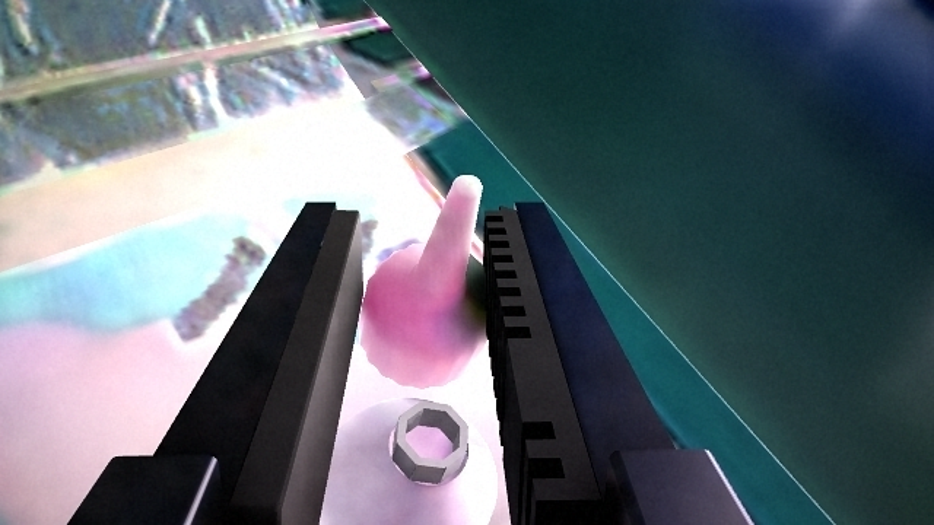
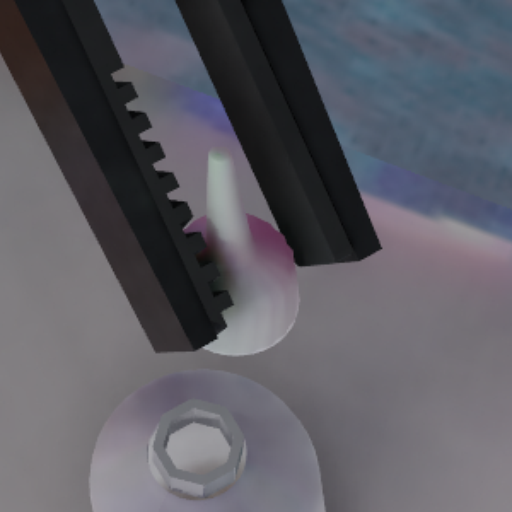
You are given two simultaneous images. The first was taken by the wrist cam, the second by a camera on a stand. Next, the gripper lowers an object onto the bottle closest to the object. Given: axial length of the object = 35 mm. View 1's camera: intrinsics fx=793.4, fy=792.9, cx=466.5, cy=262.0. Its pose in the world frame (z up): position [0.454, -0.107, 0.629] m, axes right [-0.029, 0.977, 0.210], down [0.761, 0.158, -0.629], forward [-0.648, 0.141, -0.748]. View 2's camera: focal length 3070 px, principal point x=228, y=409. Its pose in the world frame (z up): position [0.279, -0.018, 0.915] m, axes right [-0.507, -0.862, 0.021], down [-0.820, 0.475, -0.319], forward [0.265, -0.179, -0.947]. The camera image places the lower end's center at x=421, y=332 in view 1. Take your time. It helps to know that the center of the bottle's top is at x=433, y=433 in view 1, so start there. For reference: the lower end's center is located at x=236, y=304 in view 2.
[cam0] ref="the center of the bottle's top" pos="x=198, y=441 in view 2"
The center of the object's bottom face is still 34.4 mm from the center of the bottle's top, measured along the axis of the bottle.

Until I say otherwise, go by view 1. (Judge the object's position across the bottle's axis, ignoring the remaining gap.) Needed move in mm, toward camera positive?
-5.8 mm
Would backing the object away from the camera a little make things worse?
No
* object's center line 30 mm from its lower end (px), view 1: x=455, y=210
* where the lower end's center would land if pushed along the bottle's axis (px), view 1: x=386, y=450
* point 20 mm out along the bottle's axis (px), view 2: x=200, y=394
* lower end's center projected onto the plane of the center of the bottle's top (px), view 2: x=230, y=391
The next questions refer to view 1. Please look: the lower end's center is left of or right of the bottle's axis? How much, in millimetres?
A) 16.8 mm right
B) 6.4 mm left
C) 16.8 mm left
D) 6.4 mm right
B
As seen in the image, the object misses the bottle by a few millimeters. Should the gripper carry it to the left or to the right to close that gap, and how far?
To the right, 6.4 mm
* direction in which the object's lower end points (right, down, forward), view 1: [-0.16, 0.47, 0.87]
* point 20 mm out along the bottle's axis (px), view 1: x=456, y=370
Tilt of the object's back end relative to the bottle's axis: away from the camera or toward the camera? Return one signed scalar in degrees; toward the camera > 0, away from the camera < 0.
12
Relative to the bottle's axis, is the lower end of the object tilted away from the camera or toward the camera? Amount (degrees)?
away, 12°
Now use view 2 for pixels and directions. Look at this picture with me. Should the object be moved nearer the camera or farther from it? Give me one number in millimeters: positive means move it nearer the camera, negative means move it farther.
+7.7 mm
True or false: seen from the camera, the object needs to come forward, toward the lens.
True
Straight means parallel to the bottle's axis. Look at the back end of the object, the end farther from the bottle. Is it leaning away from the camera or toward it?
Away
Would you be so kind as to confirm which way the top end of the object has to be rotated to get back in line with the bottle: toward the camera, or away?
Toward
